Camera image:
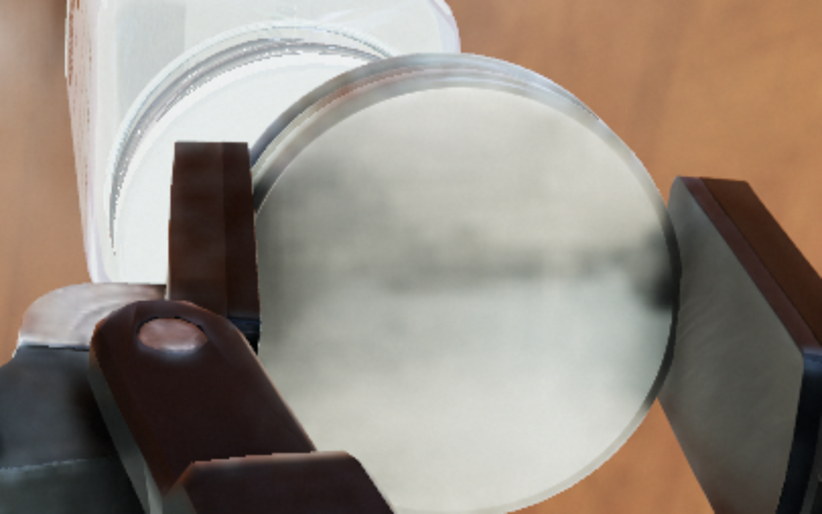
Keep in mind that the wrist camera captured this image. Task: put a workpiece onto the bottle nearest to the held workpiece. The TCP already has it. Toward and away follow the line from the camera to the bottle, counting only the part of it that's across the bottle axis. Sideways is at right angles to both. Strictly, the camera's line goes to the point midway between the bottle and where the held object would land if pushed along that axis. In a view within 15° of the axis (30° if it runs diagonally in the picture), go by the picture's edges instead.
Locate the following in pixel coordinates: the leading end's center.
(432, 273)
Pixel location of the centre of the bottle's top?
(307, 249)
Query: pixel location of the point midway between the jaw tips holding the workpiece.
(436, 245)
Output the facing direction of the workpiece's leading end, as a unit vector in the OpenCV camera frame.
[0.03, -0.12, 0.99]
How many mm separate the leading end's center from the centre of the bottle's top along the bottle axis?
6.8 mm
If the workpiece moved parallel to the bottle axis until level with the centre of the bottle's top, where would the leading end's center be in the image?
(417, 245)
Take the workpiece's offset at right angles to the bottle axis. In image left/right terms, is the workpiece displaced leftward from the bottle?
No
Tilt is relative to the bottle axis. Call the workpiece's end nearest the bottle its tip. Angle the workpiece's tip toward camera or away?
toward
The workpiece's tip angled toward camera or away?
away
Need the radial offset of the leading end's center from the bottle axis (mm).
11.4
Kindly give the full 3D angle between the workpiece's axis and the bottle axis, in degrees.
13
